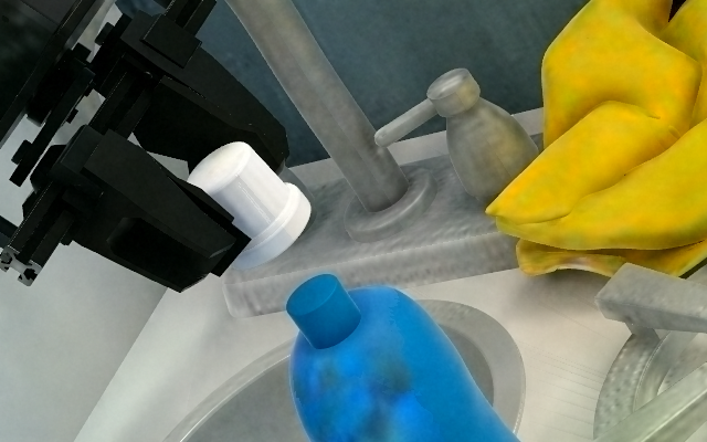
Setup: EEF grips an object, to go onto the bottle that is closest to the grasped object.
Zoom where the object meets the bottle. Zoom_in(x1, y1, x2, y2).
zoom_in(140, 80, 380, 320)
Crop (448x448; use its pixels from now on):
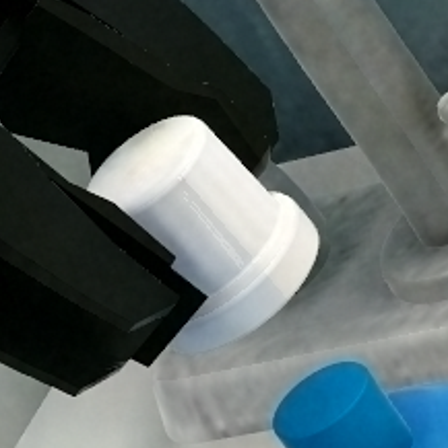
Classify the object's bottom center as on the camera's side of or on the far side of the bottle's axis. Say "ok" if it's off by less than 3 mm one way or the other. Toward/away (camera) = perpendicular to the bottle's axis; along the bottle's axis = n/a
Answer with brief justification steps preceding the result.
Bottom at [243, 287], bottle at [319, 398]
Gap along the axis ≈ 20.3 mm
Pushed straight on, it lands at [319, 395]
Its miss has a component of 2.0 px away from the camera
Scale that way ≈ 3.45 px/mm
Offset = 2.0 / 3.45 = 0.6 mm
So: ok
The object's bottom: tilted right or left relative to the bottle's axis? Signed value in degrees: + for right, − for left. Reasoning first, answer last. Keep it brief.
Bottom at [243, 287]
20 mm back along its center line: [155, 183]
If it were straight, that would be at [164, 177]
The difference has a component of 11.0 px left
At about 7.56 px/mm, that's 11.0 / 7.56 = 1.5 mm
Its top leans asin(1.5 / 20) = 4° that way, so its bottom points right
So: 4
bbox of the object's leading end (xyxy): [166, 220, 321, 356]
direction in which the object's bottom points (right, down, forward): [0.56, 0.69, 0.46]
